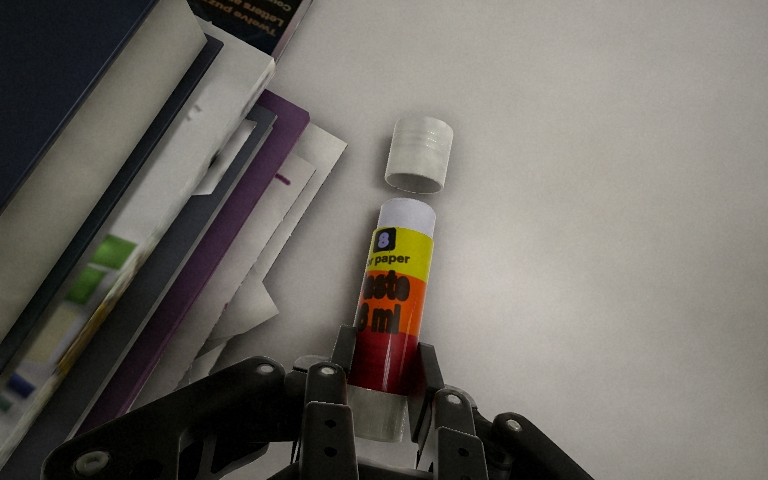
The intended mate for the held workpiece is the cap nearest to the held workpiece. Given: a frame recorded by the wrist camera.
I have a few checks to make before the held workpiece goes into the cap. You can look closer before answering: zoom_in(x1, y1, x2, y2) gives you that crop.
zoom_in(280, 150, 590, 460)
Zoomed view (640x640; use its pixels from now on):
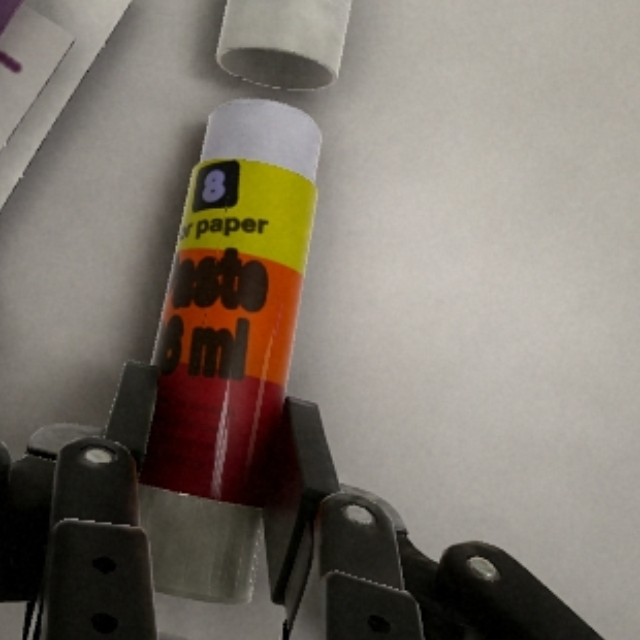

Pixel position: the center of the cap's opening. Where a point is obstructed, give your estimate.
[276, 69]

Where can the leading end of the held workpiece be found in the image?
[266, 120]

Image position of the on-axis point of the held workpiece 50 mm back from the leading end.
[227, 329]

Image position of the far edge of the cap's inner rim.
[272, 86]

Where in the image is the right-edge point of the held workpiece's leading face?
[317, 129]

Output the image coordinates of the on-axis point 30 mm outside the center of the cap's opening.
[252, 193]

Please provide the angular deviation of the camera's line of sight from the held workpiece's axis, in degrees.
67°

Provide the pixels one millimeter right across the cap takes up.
4.3

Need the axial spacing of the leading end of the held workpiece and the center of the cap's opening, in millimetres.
11.8 mm

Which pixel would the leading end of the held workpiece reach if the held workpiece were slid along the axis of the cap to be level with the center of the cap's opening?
[275, 73]

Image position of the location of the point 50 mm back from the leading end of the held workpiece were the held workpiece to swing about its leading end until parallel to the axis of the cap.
[226, 331]

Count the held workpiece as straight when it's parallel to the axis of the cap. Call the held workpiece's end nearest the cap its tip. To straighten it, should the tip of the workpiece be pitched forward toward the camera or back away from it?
The tip should be pitched forward toward the camera.

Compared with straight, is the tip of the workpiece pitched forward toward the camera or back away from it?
The tip is pitched back away from the camera.

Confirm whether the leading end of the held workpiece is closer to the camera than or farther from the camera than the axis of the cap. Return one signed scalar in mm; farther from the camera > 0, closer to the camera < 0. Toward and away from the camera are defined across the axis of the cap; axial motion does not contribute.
2.4
